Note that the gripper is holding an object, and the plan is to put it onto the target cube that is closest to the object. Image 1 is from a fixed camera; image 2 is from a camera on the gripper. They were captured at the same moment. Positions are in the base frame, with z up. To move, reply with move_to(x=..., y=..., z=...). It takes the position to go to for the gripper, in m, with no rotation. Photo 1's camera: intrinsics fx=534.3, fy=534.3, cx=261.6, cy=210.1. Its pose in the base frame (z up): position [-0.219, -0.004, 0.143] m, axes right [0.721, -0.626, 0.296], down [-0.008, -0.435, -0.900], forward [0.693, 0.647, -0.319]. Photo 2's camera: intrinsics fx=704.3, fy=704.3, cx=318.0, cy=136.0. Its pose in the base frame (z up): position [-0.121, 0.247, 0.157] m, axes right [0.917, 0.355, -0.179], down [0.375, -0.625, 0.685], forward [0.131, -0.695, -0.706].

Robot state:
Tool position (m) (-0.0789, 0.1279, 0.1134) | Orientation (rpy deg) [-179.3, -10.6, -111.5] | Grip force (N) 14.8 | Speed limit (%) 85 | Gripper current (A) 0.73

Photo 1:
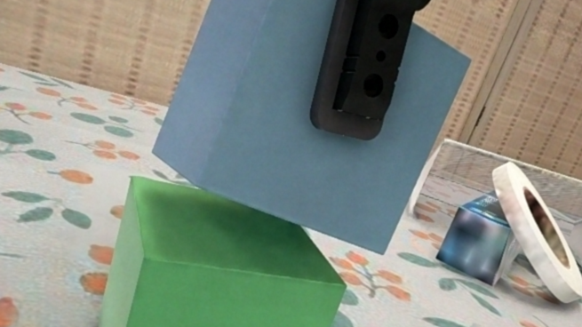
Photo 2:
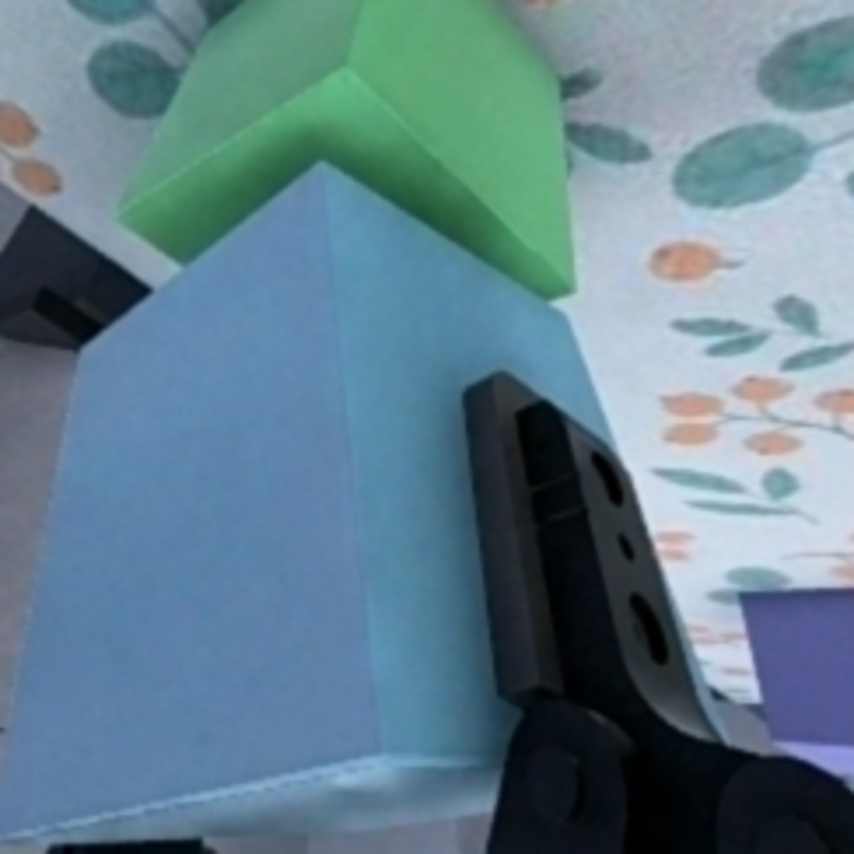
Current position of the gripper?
(-0.0789, 0.1279, 0.1134)
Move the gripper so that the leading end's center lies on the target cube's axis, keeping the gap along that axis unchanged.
move_to(x=-0.0822, y=0.1345, z=0.1134)
